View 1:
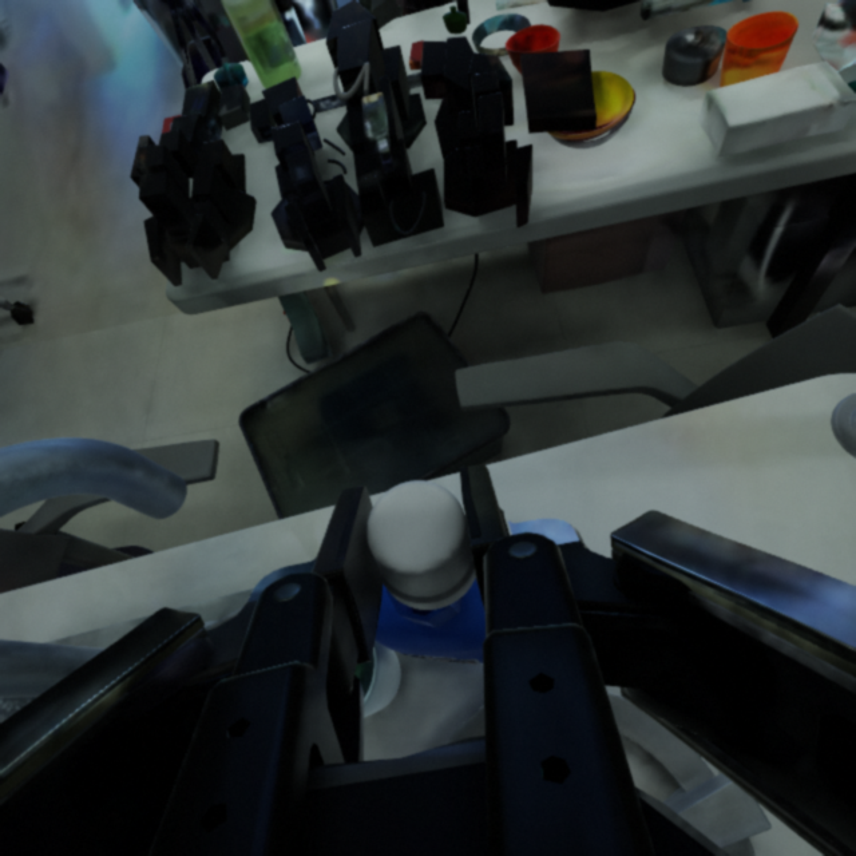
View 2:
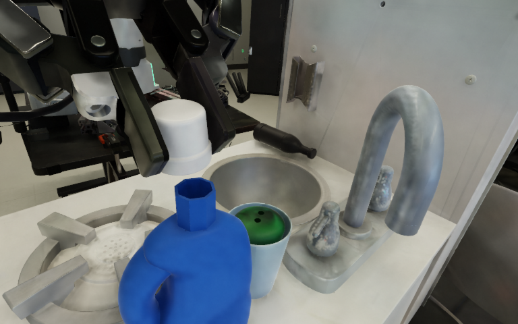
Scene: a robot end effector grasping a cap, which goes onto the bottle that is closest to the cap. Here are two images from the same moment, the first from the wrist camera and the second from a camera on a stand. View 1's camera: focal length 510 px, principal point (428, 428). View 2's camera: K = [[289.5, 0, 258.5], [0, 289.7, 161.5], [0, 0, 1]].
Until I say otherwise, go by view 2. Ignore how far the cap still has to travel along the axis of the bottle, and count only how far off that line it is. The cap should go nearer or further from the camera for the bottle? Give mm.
Further, 4.8 mm.
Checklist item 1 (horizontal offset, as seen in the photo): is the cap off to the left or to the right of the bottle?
Left
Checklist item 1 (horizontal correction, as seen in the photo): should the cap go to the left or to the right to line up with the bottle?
Right
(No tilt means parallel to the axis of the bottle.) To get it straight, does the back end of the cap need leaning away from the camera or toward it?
Away from the camera
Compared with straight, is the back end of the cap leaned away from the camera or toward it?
Toward the camera
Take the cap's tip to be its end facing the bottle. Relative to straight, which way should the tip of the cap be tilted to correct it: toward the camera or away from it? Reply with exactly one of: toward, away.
toward
